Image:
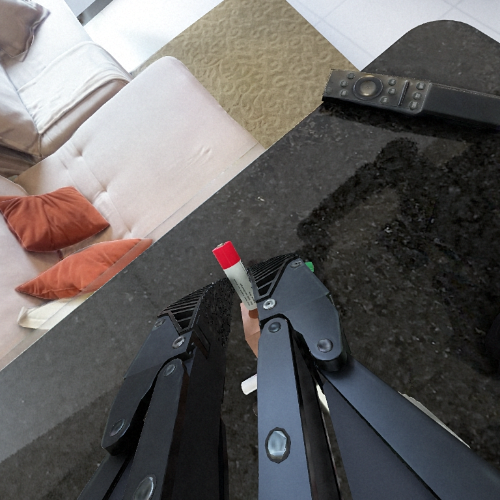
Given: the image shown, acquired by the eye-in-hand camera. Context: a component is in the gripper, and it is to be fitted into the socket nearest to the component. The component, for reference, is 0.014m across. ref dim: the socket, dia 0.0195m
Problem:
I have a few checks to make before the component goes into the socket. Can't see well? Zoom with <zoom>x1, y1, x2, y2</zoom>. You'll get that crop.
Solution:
<zoom>210, 250, 310, 350</zoom>
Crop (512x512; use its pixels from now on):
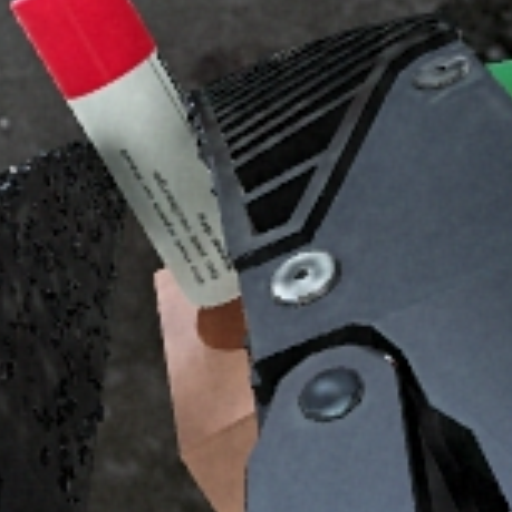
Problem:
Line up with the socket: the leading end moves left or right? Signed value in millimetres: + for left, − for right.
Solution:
-2
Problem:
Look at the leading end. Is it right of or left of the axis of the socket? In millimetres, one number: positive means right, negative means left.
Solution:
-2
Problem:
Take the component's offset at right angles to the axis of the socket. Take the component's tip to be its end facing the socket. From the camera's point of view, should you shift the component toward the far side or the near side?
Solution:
The near side
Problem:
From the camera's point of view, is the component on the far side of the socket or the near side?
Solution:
The far side
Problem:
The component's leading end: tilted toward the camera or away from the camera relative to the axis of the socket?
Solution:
toward
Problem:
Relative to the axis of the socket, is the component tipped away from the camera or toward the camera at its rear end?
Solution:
away
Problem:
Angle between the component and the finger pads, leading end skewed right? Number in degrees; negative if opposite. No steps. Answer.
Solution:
4
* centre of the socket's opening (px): [257, 298]
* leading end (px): [231, 275]
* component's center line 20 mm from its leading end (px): [162, 159]
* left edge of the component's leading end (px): [188, 302]
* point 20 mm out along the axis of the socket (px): [193, 187]
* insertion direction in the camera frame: [0.45, 0.85, 0.28]
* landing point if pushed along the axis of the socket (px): [244, 298]
